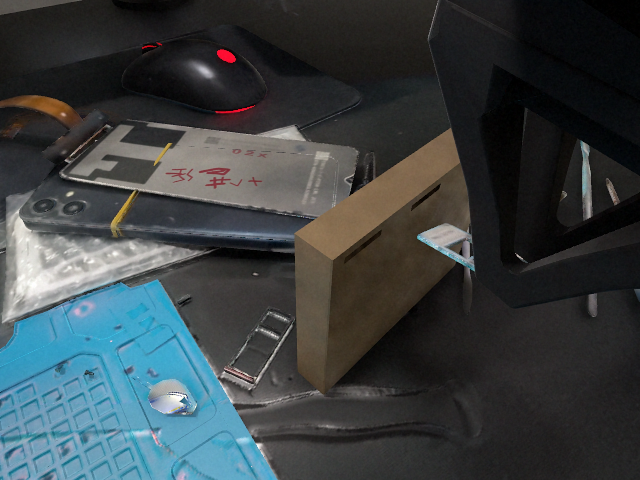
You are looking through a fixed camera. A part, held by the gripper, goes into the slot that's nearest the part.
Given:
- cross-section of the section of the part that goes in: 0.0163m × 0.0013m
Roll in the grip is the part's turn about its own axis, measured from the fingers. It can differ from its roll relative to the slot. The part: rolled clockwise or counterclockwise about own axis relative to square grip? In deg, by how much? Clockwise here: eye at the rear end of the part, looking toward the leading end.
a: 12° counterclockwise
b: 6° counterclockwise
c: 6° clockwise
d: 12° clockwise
d
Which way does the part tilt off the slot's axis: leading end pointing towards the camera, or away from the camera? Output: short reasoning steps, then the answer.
If it were straight, the part would be seen about 73° from end-on
It's seen about 59° from end-on
Its rear end leans 73 - 59 = 14° towards the camera, so its leading end points away from the camera
Answer: Away
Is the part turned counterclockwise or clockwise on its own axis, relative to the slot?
Clockwise
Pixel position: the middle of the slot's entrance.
(426, 196)
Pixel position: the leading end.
(431, 229)
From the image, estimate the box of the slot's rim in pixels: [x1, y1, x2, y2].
[410, 182, 440, 211]
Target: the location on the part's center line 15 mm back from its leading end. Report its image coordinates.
(466, 248)
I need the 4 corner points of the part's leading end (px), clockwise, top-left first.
(416, 234), (446, 222), (445, 225), (415, 237)
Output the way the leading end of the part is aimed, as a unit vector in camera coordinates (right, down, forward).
[-0.60, -0.43, 0.68]
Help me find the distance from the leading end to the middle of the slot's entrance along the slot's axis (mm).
6.9 mm
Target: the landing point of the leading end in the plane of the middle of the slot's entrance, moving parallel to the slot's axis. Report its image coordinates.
(414, 220)
